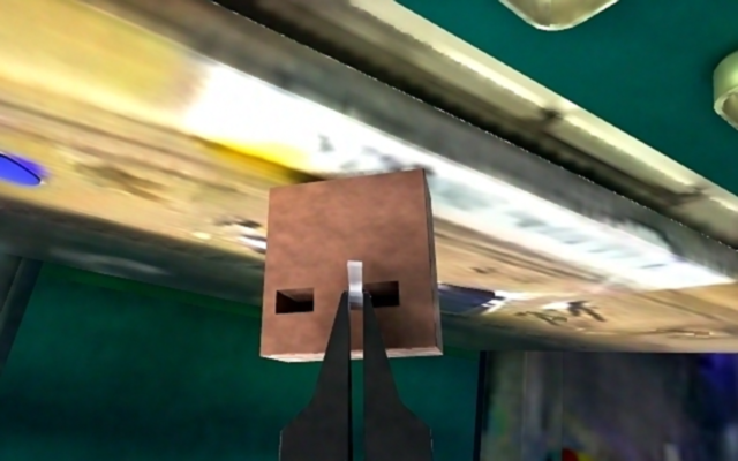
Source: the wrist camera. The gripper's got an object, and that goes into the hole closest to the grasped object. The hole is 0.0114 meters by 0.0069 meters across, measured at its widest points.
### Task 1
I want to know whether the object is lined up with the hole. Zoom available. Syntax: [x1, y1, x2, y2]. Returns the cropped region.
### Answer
[270, 230, 420, 380]
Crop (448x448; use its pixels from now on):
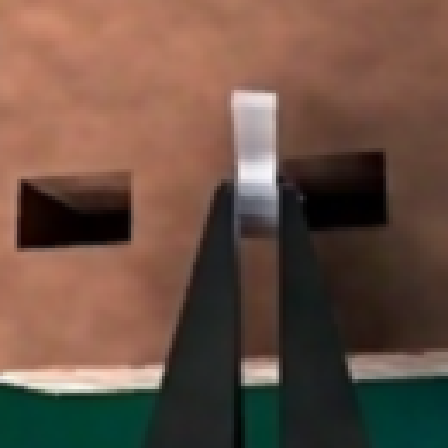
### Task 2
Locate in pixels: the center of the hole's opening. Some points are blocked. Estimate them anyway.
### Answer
[324, 191]
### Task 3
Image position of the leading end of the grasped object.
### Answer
[259, 224]
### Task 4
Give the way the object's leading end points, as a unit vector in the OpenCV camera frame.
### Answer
[-0.01, 0.43, 0.90]
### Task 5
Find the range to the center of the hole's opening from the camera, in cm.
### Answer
12.7 cm
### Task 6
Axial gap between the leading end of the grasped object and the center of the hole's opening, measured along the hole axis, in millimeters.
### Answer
4 mm
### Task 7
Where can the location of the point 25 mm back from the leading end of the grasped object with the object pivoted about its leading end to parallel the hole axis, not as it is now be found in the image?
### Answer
[172, 157]
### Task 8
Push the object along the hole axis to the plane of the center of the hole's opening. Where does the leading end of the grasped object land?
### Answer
[271, 234]
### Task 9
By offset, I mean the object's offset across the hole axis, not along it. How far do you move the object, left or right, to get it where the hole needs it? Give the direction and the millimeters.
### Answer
5 mm right
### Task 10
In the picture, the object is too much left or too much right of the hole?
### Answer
Too much left
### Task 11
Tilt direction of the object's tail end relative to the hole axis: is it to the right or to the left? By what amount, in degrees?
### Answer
right, 13 degrees
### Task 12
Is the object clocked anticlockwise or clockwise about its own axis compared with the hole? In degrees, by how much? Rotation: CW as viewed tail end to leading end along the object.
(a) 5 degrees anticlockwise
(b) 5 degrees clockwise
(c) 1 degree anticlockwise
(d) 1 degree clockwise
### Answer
b
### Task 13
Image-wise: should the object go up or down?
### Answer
Up
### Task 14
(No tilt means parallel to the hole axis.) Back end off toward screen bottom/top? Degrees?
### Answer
Toward screen top, 5°
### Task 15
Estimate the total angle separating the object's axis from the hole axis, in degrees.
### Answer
14 degrees
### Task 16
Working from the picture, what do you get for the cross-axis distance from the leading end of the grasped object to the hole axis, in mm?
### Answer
6 mm
